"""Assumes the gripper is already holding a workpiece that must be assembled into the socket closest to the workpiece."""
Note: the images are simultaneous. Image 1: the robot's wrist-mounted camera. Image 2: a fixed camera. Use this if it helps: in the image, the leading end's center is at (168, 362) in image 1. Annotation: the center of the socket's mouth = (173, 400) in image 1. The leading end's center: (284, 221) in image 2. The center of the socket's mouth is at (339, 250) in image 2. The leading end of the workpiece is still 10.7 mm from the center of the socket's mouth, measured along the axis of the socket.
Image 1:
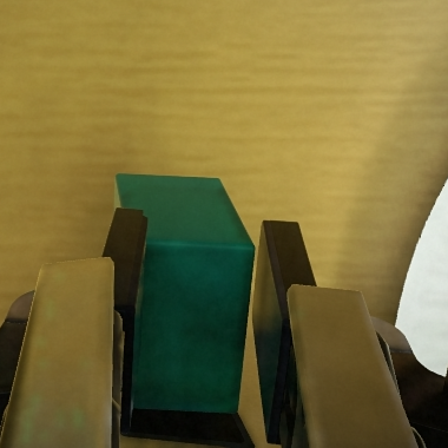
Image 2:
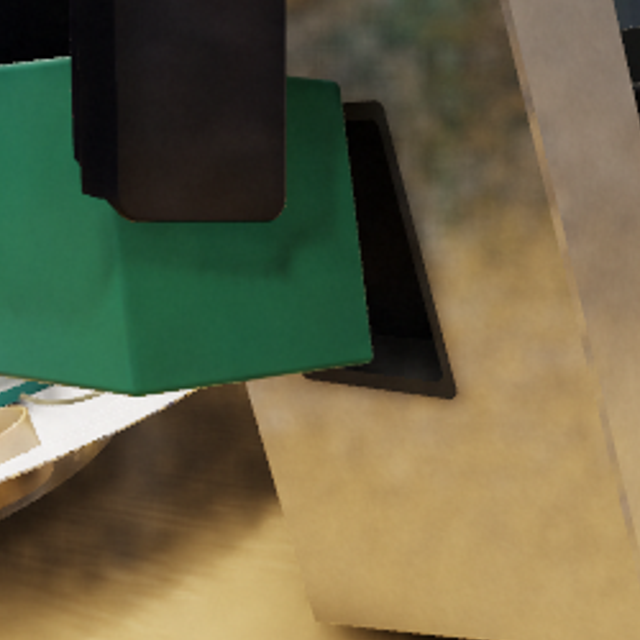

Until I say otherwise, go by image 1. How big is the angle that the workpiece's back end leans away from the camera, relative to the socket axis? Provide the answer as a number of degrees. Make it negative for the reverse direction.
-14
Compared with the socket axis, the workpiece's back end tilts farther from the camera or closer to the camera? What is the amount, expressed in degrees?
14° closer
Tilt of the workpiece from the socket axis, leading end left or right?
Right
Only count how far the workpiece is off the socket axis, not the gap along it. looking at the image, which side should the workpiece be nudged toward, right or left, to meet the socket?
right
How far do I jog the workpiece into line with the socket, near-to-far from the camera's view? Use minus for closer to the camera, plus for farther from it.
+6.0 mm
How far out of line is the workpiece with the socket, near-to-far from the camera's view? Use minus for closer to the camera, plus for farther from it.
-6.0 mm
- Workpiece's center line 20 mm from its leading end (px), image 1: (171, 274)
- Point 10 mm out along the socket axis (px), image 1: (178, 355)
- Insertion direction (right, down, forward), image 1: [-0.10, 0.99, 0.14]
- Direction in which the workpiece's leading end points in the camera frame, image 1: [-0.03, 0.93, 0.36]
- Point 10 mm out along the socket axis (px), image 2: (283, 270)
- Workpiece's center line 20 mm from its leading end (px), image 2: (156, 217)
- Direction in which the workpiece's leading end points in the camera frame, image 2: [0.65, -0.09, 0.76]
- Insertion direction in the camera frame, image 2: [0.68, -0.31, 0.67]
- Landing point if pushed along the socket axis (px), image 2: (345, 202)
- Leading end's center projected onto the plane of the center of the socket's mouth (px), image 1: (163, 412)
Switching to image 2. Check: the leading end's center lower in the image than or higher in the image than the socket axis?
Higher
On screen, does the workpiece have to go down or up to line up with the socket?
Down
